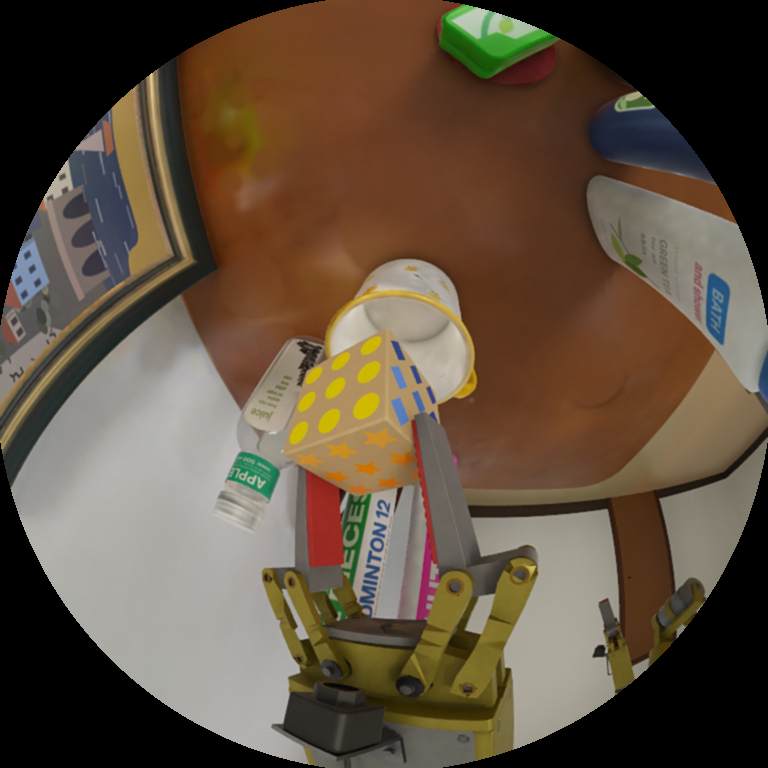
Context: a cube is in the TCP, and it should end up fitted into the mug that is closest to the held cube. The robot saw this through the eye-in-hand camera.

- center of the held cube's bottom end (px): [372, 381]
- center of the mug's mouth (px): [397, 360]
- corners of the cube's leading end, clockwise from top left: [305, 370], [387, 326], [435, 392], [361, 421]
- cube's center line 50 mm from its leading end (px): [367, 457]
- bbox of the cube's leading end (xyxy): [305, 326, 435, 421]
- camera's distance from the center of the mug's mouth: 18.2 cm
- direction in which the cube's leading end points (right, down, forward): [0.02, -0.71, 0.70]
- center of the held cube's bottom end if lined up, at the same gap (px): [391, 393]
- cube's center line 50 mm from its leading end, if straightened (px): [352, 455]
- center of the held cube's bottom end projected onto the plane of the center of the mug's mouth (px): [381, 350]
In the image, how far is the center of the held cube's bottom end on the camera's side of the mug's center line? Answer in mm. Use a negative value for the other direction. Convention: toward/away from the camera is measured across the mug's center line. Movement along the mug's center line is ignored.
5.9
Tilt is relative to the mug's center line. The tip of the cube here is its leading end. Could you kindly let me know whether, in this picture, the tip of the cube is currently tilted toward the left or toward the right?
The tip is tilted toward the left.
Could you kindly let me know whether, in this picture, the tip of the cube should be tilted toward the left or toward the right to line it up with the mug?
The tip should be tilted toward the right.
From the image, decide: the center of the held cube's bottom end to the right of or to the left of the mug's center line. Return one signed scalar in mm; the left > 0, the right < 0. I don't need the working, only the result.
12.4
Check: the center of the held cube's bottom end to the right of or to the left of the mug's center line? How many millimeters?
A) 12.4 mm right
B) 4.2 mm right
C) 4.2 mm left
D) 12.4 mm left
D
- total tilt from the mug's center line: 8 degrees
